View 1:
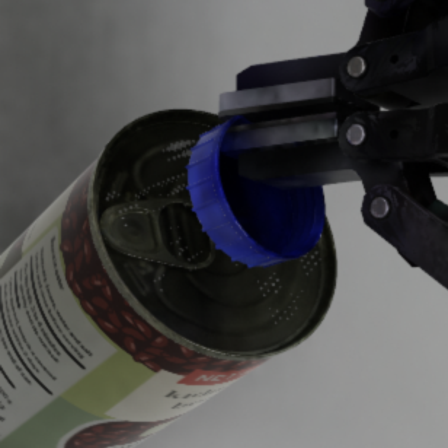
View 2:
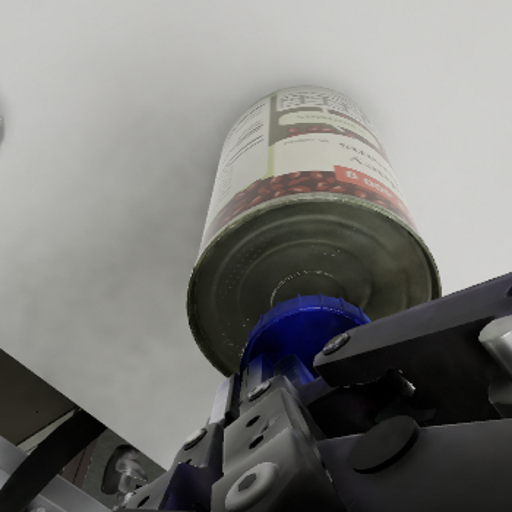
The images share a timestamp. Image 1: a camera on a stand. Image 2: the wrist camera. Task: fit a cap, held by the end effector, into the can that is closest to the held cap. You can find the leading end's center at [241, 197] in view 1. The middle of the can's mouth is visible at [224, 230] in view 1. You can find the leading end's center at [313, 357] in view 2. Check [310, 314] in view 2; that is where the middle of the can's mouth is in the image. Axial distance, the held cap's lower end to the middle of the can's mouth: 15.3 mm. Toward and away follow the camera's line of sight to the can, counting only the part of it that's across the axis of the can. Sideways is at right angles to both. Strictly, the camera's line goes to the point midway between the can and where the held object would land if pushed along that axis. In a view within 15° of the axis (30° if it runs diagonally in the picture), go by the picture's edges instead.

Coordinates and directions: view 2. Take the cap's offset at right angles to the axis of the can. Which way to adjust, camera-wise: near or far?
Near.
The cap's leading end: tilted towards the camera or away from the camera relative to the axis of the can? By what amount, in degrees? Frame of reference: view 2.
away, 14.4°
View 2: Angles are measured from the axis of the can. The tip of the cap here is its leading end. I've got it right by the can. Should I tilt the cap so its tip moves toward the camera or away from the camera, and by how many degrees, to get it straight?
Tip toward the camera, 14.4°
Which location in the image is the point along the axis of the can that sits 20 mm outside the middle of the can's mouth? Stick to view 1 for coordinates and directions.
[262, 198]
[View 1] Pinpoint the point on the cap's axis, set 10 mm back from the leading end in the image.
[268, 187]
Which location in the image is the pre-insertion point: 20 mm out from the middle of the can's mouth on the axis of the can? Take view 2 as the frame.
[313, 358]
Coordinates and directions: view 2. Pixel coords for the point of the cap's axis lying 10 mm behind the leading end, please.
[314, 374]
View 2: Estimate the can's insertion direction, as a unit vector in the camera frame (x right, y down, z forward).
[0.08, -0.63, 0.77]
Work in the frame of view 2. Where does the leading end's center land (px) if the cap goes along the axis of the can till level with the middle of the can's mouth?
[310, 324]
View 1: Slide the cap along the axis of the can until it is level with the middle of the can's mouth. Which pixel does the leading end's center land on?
[212, 222]
